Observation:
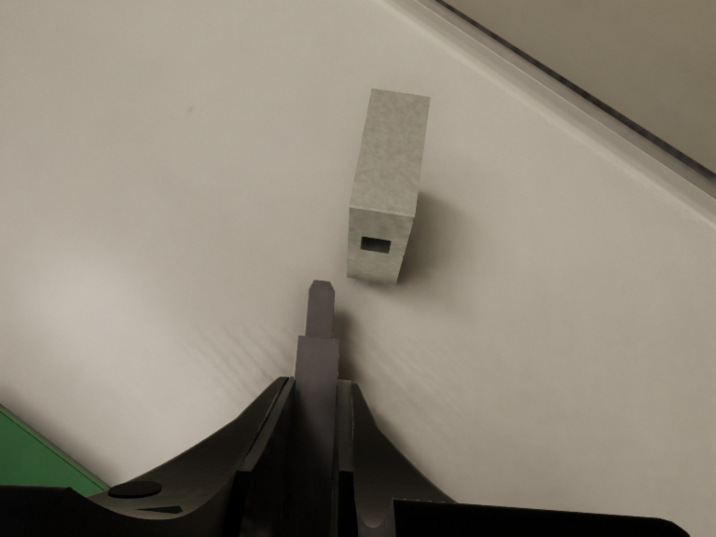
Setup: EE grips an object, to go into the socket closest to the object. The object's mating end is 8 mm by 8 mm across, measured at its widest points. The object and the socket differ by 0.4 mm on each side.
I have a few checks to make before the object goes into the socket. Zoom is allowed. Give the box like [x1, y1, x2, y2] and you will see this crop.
[240, 200, 430, 390]
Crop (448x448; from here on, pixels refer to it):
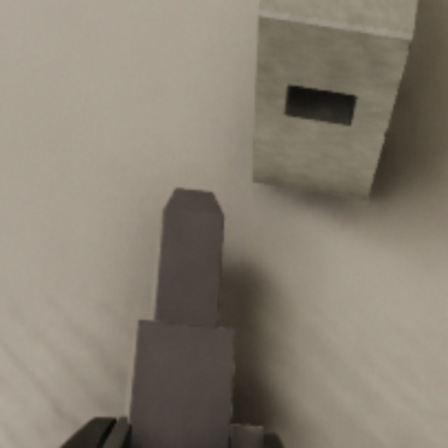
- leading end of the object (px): (192, 197)
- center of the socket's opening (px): (319, 105)
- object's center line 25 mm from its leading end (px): (178, 378)
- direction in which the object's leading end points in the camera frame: [0.03, -0.88, 0.48]
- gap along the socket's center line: 10.3 mm
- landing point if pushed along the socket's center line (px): (206, 127)
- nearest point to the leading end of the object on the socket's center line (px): (307, 179)
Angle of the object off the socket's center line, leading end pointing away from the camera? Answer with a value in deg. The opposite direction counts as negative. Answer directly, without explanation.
5
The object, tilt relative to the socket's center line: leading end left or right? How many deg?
left, 7°
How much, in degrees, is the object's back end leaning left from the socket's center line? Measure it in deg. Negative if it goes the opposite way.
-7
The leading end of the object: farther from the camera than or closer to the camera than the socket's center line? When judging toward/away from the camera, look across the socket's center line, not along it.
farther
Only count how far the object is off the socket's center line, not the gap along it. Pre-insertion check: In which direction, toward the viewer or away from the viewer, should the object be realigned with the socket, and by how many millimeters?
Toward the viewer, 13.0 mm
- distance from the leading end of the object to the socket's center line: 19.2 mm
